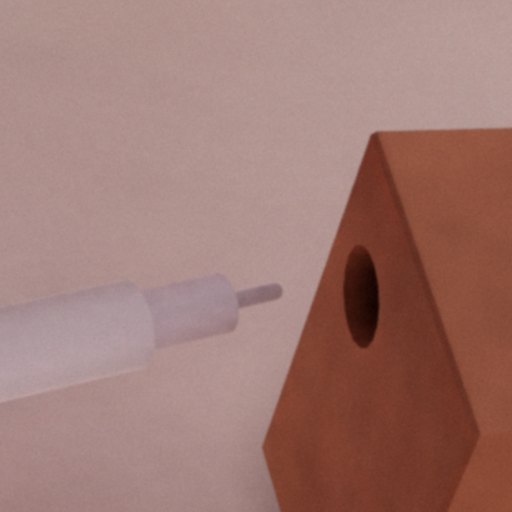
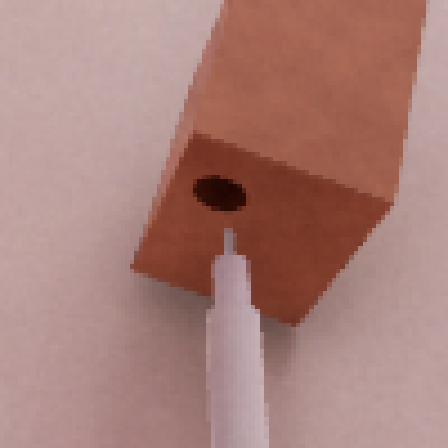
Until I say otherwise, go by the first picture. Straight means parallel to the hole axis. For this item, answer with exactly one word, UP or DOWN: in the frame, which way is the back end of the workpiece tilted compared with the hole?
DOWN

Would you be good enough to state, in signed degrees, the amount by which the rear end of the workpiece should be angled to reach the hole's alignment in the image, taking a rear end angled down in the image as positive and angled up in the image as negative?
-9°

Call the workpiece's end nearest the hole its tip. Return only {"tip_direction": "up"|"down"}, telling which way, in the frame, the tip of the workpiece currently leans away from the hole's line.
{"tip_direction": "up"}

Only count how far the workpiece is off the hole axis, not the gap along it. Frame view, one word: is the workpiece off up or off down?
up

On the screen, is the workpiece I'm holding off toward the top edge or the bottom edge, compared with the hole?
top

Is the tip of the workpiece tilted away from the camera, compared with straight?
Yes

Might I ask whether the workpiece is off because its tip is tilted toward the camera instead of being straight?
No

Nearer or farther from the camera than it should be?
nearer
